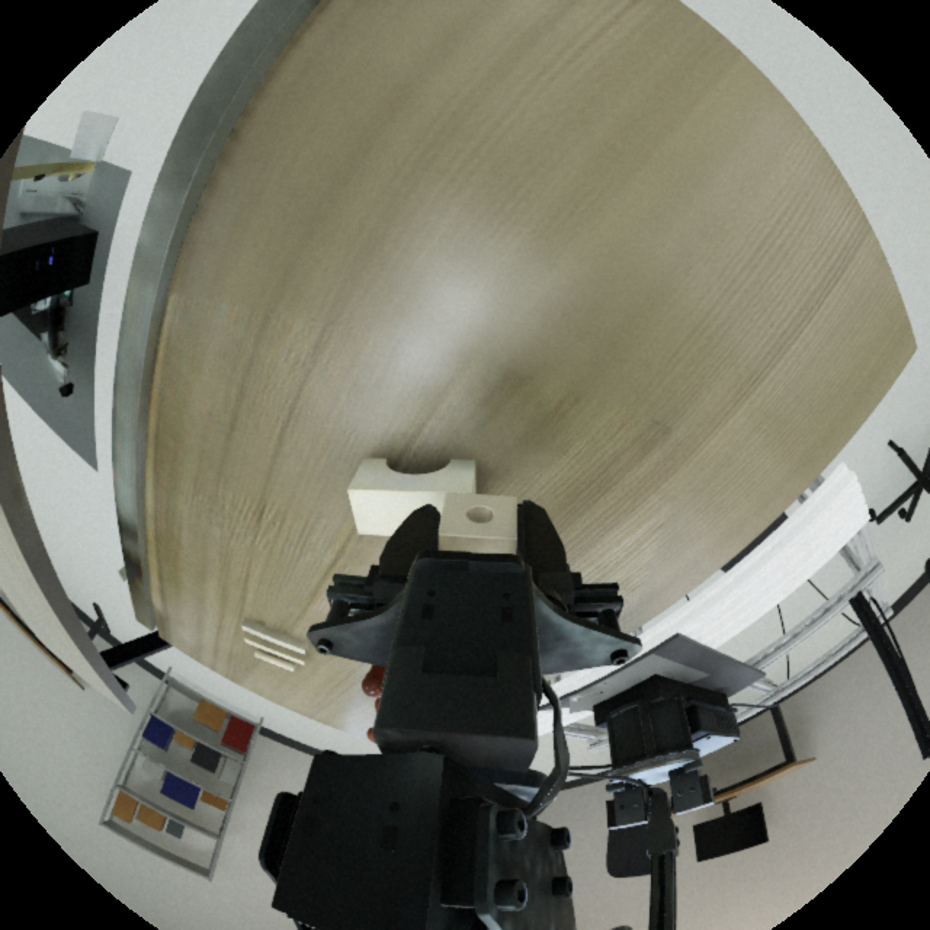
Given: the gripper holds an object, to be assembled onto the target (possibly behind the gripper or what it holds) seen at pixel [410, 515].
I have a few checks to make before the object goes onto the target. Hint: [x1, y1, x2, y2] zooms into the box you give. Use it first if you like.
[270, 280, 780, 790]
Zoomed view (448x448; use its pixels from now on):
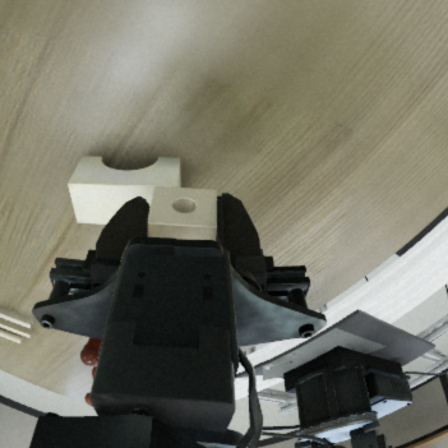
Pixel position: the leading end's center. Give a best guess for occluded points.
(183, 210)
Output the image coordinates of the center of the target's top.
(123, 206)
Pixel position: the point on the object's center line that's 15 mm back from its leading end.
(182, 229)
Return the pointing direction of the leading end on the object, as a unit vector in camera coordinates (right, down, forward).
[0.07, -0.48, 0.87]
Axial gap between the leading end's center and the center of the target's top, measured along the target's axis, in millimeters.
11 mm
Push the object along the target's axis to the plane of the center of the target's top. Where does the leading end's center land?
(184, 196)
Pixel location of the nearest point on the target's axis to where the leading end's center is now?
(119, 220)
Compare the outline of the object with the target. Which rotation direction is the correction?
Counterclockwise
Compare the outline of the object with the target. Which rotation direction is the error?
Clockwise
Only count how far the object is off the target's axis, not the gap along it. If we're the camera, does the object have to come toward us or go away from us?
away from us
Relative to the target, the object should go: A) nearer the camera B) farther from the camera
B
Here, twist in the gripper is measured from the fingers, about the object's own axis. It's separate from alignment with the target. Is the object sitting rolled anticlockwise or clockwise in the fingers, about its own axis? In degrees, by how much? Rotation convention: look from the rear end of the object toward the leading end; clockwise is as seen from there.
3 deg clockwise
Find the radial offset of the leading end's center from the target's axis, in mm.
35
